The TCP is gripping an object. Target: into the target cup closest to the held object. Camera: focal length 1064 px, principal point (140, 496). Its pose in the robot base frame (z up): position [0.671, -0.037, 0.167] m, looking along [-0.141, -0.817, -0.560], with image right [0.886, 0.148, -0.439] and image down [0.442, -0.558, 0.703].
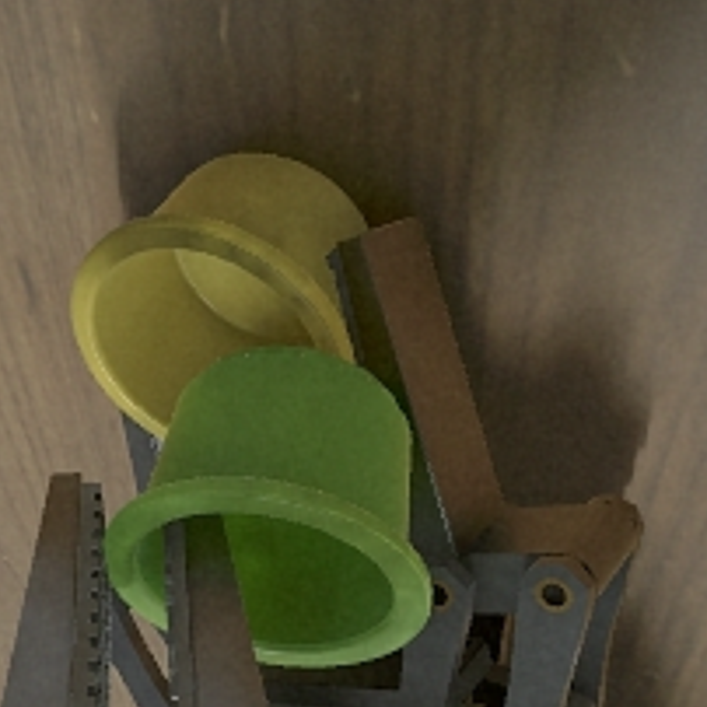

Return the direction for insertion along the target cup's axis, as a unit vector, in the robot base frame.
[0.00, 0.00, -1.00]

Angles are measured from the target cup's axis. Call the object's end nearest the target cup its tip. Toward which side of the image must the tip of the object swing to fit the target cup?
Right

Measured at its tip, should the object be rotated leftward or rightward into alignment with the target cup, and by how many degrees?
Rightward, 14°

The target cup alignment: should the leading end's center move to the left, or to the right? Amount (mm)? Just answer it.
left, 19.1 mm

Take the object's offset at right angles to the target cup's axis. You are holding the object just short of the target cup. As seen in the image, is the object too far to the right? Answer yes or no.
Yes

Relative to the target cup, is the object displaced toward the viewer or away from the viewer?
Toward the viewer

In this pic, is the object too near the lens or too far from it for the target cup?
Too near

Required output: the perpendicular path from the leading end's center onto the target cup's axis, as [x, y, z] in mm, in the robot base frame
[-19.7, -3.5, 0.0]

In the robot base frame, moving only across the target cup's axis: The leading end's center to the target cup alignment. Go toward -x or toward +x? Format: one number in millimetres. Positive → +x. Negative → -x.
-19.7

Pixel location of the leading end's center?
(293, 418)

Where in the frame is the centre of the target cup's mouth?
(202, 357)

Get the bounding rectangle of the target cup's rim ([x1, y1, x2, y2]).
[91, 250, 322, 450]

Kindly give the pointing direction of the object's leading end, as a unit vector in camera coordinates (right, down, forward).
[0.23, -0.81, 0.54]

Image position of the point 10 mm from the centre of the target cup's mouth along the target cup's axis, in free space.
(179, 393)

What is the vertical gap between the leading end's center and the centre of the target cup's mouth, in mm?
6.9 mm

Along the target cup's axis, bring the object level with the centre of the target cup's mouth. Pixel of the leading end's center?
(307, 392)

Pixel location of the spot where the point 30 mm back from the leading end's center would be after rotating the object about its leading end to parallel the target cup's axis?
(223, 546)

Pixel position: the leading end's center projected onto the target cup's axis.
(186, 382)

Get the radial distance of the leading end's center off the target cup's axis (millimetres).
20.0 mm
